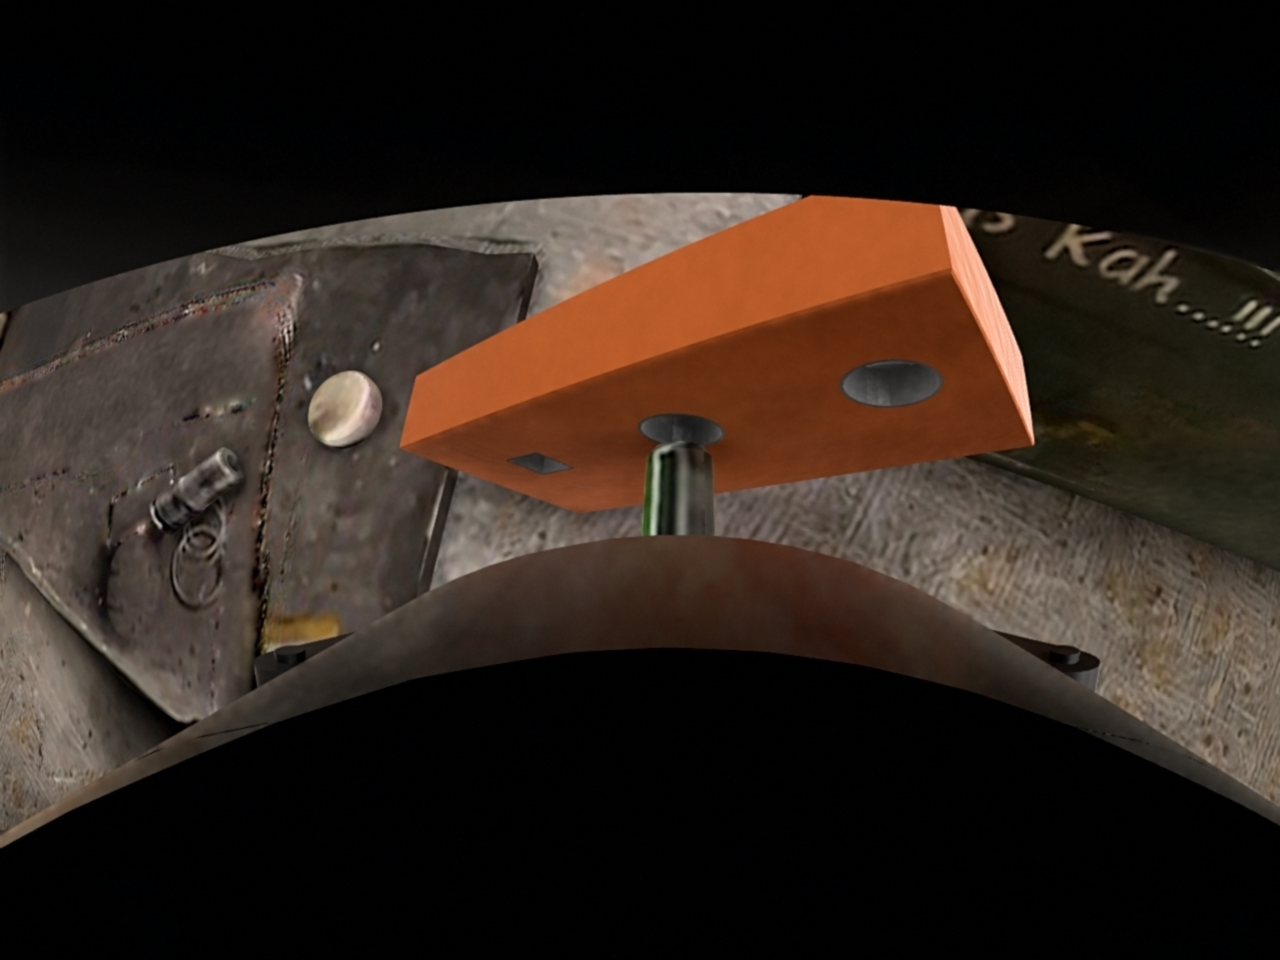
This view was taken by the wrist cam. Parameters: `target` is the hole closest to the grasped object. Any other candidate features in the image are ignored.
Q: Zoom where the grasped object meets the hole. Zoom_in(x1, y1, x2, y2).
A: zoom_in(560, 370, 760, 570)
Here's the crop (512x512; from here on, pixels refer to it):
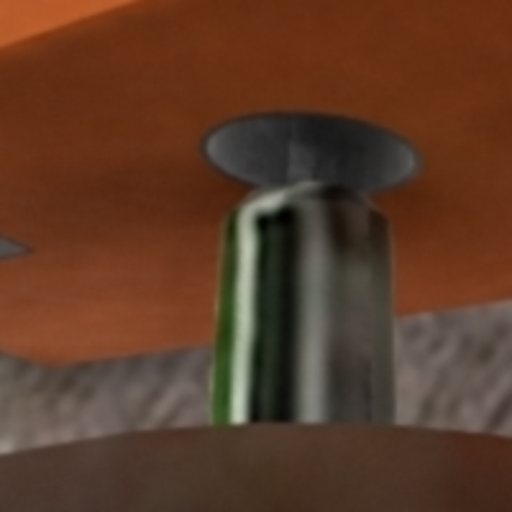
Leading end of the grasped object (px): (306, 201)
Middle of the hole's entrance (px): (310, 157)
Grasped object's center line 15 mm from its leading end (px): (305, 327)
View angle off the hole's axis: 67.8°
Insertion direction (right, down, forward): [0.10, -0.95, 0.30]
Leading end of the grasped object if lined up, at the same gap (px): (307, 188)
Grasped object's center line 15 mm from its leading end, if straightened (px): (296, 326)
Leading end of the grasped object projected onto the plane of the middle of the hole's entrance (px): (308, 170)

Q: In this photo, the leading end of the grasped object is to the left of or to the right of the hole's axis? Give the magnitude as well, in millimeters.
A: 0 mm

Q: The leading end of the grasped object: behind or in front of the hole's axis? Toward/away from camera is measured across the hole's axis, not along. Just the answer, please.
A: Behind

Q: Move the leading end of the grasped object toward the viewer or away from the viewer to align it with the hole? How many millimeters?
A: 4 mm toward

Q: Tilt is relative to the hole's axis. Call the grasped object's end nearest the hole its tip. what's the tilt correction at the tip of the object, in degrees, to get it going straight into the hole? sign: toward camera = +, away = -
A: -2.1°
